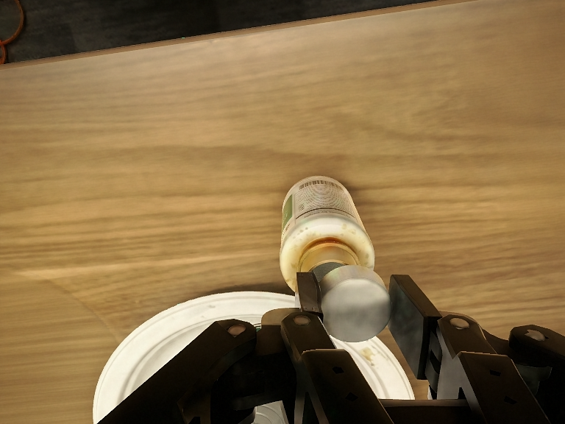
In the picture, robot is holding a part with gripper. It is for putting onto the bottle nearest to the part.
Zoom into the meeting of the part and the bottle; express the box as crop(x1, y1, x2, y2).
crop(250, 230, 390, 370)
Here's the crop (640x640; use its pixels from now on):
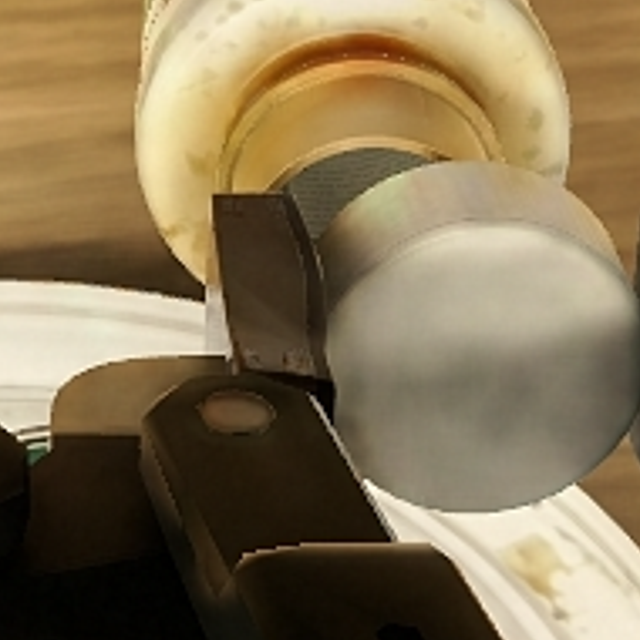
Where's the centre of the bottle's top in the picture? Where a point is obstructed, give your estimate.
(372, 252)
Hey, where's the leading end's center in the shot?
(457, 306)
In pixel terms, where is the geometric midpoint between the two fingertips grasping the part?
(454, 300)
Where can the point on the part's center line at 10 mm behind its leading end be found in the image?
(481, 367)
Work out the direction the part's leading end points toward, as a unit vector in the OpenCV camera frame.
[-0.04, -0.30, 0.95]
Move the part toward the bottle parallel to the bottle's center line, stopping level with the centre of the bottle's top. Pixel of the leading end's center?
(448, 272)
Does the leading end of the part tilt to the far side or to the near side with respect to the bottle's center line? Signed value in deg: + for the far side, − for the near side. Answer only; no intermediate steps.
1
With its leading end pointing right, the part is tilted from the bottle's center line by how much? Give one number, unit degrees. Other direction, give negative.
-4
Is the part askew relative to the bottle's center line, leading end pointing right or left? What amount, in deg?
Left, 4°
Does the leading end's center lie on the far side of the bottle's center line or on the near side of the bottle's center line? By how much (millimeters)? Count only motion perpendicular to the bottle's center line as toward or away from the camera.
Far side, 3.4 mm
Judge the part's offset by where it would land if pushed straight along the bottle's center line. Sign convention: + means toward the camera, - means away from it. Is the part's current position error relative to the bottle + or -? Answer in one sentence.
The error is -.
